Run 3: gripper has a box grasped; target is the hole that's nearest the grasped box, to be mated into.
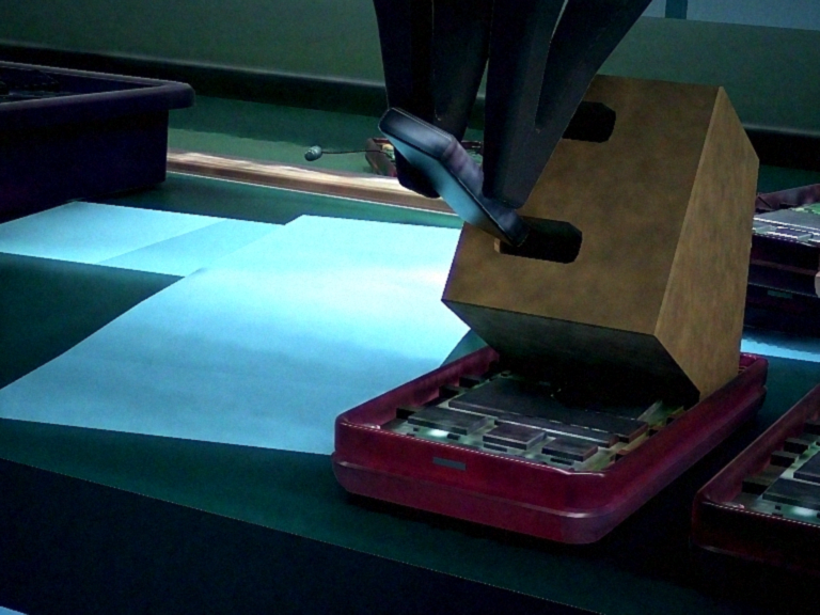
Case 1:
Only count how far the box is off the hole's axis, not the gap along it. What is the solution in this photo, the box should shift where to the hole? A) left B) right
B
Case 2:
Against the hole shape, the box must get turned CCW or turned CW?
CCW
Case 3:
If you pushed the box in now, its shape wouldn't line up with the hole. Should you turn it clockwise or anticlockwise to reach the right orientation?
Turn it anticlockwise.
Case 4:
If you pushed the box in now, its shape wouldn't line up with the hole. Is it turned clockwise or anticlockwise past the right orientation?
It's turned clockwise past it.
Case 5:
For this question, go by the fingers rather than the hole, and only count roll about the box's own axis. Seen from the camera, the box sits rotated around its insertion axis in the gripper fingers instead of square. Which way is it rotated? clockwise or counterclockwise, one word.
clockwise
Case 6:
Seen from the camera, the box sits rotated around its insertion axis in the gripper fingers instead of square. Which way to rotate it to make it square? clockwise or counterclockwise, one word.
counterclockwise
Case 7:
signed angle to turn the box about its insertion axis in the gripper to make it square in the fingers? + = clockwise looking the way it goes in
-19°
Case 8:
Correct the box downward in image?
Yes
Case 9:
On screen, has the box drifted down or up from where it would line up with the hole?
Up
